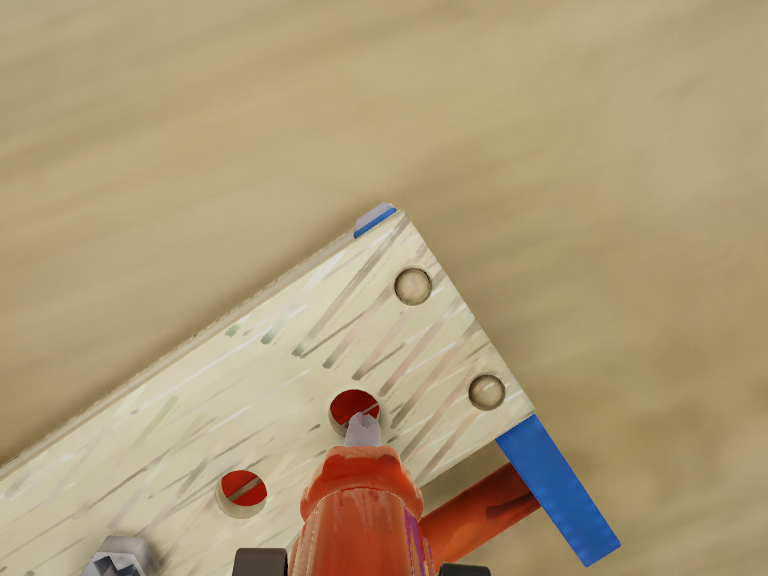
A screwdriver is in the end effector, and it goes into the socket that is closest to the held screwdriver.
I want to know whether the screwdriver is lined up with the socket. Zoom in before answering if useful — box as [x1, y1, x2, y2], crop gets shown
[310, 370, 420, 480]
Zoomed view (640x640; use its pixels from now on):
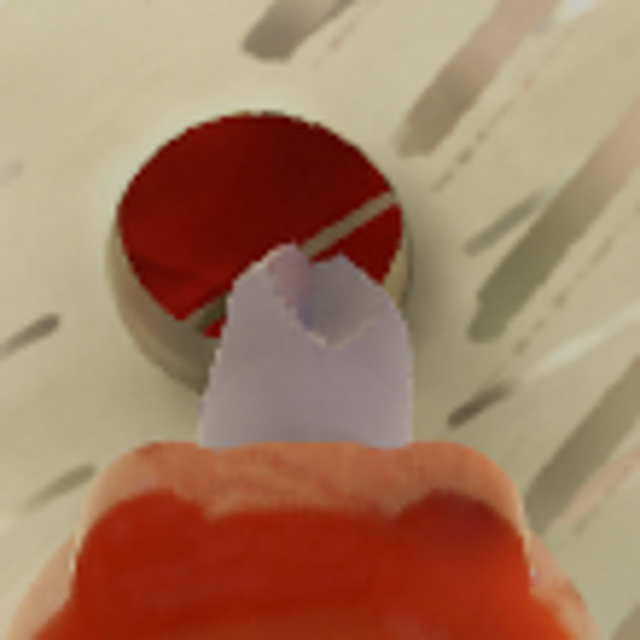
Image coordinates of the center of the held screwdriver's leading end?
(304, 289)
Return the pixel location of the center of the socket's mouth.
(258, 259)
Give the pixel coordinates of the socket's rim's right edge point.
(408, 260)
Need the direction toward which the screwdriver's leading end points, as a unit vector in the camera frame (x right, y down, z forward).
[-0.03, -0.13, 0.99]
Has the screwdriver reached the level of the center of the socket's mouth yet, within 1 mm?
Yes
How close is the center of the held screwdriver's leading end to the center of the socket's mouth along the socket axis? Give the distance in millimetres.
0.1 mm
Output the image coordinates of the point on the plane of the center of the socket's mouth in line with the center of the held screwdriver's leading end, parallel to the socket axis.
(304, 289)
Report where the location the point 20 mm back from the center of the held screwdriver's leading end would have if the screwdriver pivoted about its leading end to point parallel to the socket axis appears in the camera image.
(305, 422)
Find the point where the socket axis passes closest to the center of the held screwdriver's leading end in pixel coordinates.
(258, 259)
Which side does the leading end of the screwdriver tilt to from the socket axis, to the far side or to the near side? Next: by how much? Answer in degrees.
0°
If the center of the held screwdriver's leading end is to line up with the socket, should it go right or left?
Left
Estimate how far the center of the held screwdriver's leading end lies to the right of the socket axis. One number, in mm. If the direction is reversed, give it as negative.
2.3
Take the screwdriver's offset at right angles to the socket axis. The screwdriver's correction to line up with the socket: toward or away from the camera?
Toward
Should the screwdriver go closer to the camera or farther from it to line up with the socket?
Closer
